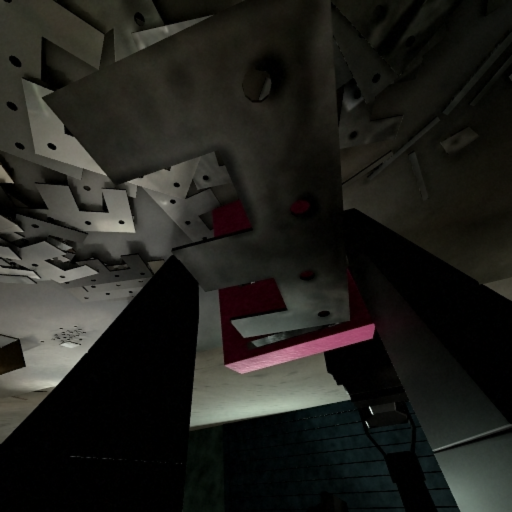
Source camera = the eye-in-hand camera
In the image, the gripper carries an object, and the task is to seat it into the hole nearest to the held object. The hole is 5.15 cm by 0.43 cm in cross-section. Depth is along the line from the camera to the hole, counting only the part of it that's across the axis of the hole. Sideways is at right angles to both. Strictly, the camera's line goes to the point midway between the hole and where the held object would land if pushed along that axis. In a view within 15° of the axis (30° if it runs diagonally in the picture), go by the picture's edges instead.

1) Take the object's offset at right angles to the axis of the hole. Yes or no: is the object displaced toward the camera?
Yes
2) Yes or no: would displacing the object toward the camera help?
No
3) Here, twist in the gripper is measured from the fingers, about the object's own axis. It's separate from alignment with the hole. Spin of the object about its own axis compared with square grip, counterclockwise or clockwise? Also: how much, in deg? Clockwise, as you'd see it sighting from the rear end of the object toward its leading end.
0°
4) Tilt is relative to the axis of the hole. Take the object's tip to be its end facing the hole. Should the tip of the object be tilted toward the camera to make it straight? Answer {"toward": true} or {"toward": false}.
{"toward": false}
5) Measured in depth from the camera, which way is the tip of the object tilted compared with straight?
Toward the camera
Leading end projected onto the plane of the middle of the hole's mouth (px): [303, 344]
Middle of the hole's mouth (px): [293, 333]
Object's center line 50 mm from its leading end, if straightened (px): [261, 273]
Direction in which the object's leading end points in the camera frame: [0.31, 0.65, 0.70]
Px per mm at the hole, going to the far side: 1.8
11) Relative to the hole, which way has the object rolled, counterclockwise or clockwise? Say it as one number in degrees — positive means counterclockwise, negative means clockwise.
-7
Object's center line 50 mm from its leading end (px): [262, 257]
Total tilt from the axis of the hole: 7°
